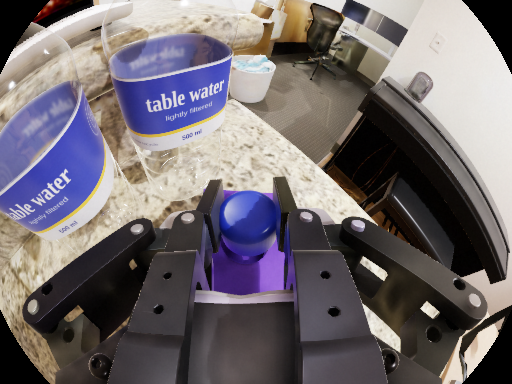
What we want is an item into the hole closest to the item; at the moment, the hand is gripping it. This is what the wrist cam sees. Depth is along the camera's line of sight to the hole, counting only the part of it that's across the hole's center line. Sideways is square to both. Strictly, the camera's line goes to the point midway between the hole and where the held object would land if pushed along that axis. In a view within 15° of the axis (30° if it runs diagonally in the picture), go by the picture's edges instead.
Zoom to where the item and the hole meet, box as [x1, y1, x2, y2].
[190, 180, 300, 290]
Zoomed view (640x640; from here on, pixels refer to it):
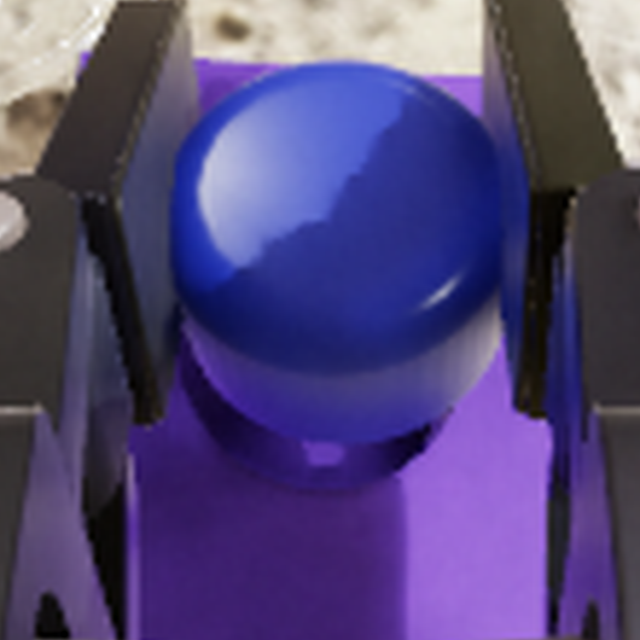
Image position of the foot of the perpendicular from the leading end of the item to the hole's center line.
[350, 292]
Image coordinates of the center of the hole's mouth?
[323, 345]
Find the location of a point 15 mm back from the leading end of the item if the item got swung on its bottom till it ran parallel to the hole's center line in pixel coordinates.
[373, 238]
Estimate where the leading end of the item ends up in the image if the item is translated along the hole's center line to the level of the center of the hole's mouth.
[318, 346]
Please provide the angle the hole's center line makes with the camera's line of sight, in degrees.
18
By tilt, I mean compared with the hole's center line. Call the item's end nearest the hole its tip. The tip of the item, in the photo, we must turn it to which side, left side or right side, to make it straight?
left
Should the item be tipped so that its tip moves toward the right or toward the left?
Its tip should move toward the left.
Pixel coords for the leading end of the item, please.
[345, 293]
